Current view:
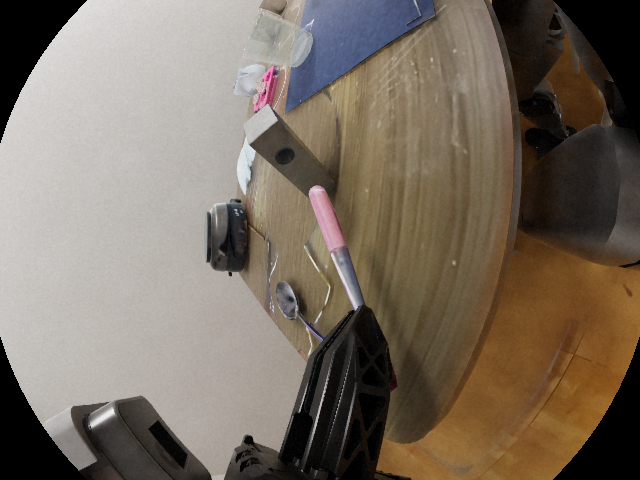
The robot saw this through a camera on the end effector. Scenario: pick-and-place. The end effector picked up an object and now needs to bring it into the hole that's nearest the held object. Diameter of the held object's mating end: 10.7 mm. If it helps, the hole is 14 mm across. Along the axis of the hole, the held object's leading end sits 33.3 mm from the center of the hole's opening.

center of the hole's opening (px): [284, 156]
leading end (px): [315, 188]
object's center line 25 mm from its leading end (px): [327, 221]
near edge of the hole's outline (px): [280, 148]
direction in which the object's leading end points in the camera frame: [-0.29, -0.85, 0.43]
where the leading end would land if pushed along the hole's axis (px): [299, 160]
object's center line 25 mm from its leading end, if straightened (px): [330, 216]

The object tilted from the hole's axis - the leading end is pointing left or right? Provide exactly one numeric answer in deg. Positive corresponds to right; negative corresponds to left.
6

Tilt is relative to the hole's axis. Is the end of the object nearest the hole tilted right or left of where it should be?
right

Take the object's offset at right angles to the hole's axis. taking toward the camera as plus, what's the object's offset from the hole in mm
-8.9 mm

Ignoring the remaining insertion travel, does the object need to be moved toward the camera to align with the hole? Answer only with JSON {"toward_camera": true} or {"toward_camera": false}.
{"toward_camera": true}

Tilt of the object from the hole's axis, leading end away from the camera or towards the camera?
towards

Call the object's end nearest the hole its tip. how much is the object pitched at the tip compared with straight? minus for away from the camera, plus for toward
+8°

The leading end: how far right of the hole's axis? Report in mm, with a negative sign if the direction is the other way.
7.8

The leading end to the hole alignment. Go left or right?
left
